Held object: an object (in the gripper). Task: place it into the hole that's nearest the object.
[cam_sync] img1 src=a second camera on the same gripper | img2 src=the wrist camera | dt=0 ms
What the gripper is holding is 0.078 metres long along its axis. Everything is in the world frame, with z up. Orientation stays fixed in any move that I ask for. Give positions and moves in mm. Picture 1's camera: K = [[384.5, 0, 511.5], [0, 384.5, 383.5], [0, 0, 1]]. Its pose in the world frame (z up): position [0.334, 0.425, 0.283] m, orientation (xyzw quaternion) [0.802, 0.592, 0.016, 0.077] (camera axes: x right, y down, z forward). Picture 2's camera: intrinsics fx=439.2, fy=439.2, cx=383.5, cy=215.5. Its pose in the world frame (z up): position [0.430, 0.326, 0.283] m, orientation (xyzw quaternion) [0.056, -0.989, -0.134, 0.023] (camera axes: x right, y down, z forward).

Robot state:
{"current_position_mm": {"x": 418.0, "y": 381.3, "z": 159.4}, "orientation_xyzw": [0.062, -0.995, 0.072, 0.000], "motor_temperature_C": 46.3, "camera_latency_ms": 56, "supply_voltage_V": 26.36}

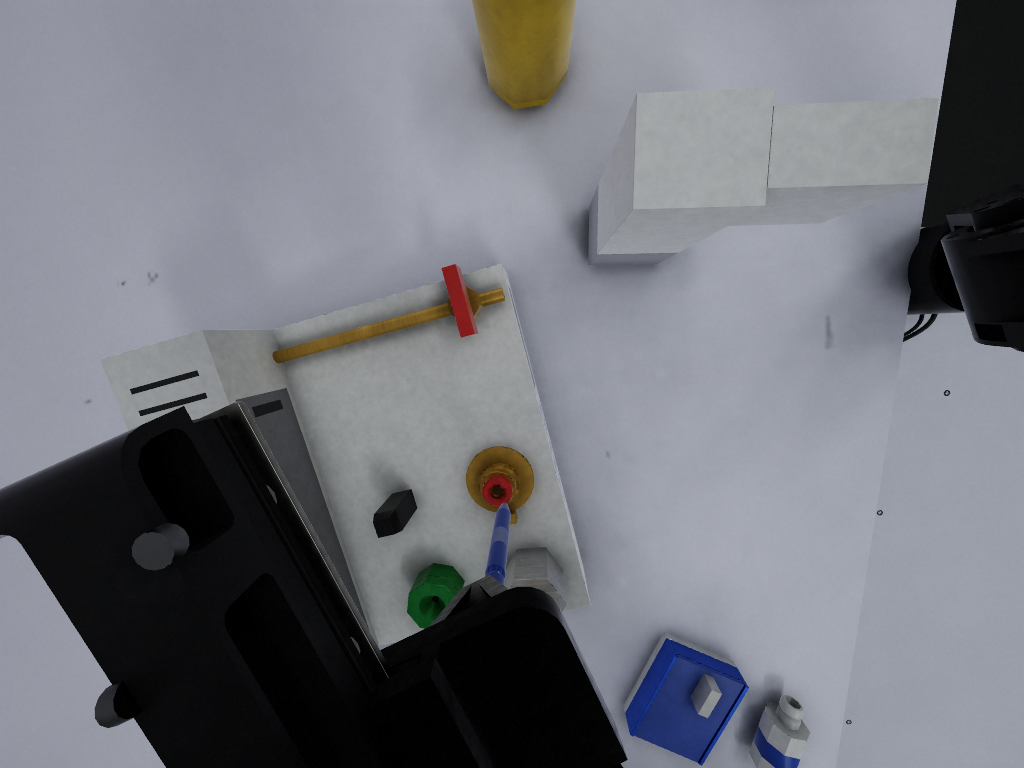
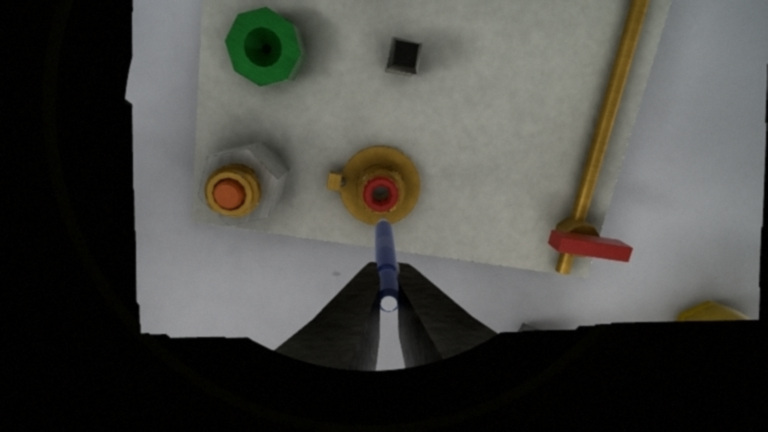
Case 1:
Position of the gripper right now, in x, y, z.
{"x": 418.0, "y": 381.3, "z": 159.4}
